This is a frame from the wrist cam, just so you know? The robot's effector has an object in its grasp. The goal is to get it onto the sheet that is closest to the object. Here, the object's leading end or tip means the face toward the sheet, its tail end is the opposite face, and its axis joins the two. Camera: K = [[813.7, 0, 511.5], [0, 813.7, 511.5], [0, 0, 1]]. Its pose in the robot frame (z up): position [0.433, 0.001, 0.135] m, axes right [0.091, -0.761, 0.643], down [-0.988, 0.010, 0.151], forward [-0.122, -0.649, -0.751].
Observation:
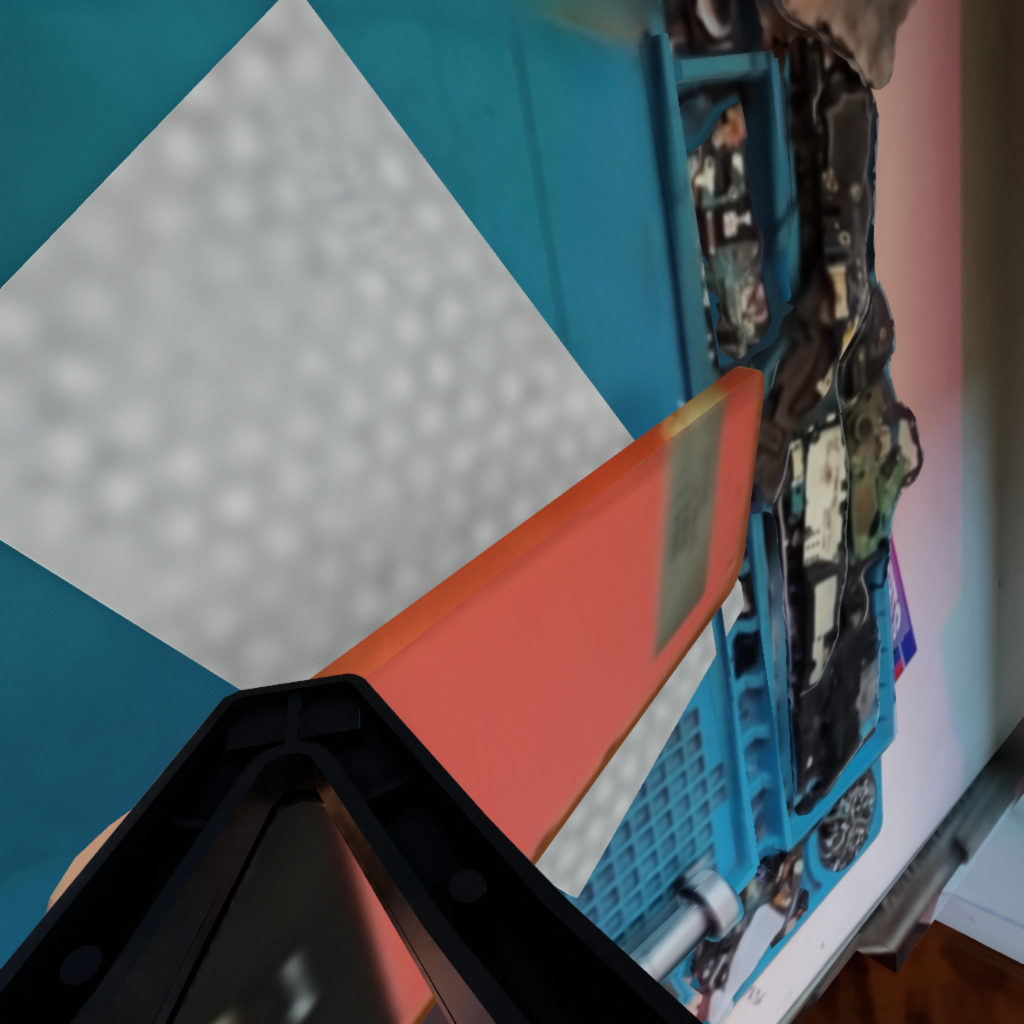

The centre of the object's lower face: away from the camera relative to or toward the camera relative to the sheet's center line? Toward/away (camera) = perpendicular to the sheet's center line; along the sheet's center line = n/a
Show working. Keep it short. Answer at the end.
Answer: Leading end at x=559, y=649, sheet at x=476, y=549
Gap along the axis ≈ 31.0 mm
Pushed straight on, it lands at x=453, y=606
Its miss has a component of 3.2 px toward the camera
Scale that way ≈ 3.84 px/mm
Offset = 3.2 / 3.84 = 0.8 mm
=> toward
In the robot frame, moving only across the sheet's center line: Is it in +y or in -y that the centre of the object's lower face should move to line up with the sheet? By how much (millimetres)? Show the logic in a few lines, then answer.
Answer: Move down in the image ≈ -12.4 mm, along [-0.95, 0.32, 0.00]
Move away from the camera ≈ 0.8 mm, along [-0.32, -0.95, 0.00]
y: -12.4 × 0.32 + 0.8 × -0.95 = -4.7 mm
=> -y, 4.7 mm
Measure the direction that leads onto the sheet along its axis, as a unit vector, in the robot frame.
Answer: [0.00, 0.00, -1.00]
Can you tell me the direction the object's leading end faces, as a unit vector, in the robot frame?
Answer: [0.14, 0.30, -0.94]
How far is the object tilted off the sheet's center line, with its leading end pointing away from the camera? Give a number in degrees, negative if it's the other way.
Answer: -19
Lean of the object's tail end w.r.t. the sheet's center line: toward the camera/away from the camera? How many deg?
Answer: away, 19 degrees
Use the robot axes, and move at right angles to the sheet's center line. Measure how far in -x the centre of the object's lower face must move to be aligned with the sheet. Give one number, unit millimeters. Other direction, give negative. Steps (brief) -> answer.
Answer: Move down in the image ≈ -12.4 mm, along [-0.95, 0.32, 0.00]
Move away from the camera ≈ 0.8 mm, along [-0.32, -0.95, 0.00]
x: -12.4 × -0.95 + 0.8 × -0.32 = 11.5 mm
=> -11.5
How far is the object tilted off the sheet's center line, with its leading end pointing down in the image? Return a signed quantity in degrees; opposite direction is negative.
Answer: -2
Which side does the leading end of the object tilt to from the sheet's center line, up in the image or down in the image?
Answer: up
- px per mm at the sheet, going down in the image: 5.0
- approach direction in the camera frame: [-0.64, -0.15, 0.75]
